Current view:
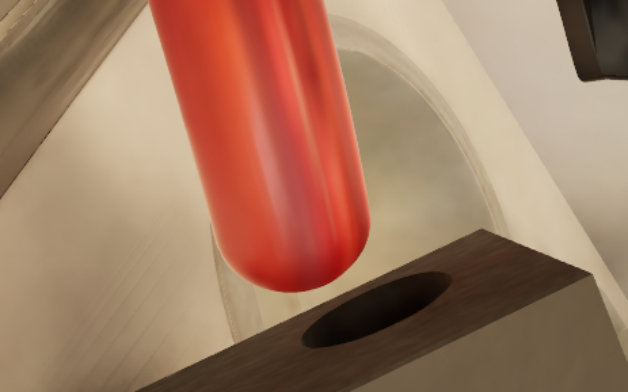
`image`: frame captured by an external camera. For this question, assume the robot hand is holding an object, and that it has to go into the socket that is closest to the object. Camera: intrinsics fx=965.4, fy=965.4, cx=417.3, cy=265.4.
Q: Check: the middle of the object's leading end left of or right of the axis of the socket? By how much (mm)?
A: Left, 8 mm

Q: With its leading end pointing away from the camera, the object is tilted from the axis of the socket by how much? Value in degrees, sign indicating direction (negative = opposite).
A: 6

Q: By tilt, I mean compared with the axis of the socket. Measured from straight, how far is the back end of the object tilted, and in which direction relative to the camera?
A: 6°, toward the camera

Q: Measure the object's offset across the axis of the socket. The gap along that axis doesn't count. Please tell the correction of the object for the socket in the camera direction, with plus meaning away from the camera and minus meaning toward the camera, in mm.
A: -7 mm

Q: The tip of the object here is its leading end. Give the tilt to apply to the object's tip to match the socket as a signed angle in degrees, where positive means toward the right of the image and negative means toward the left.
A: +8°

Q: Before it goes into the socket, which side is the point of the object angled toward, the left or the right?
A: It's angled toward the left.

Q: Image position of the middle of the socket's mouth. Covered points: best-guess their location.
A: [376, 307]

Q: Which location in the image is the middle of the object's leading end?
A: [313, 285]

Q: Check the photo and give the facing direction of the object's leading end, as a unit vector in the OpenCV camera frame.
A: [0.24, 0.92, 0.30]

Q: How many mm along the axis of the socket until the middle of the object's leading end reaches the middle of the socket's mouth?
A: 6 mm

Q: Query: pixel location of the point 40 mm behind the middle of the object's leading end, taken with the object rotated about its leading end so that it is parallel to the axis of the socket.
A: [209, 62]

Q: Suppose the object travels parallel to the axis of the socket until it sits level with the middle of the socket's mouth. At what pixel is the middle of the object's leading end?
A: [329, 319]

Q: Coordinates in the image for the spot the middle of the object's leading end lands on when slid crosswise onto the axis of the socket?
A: [361, 272]
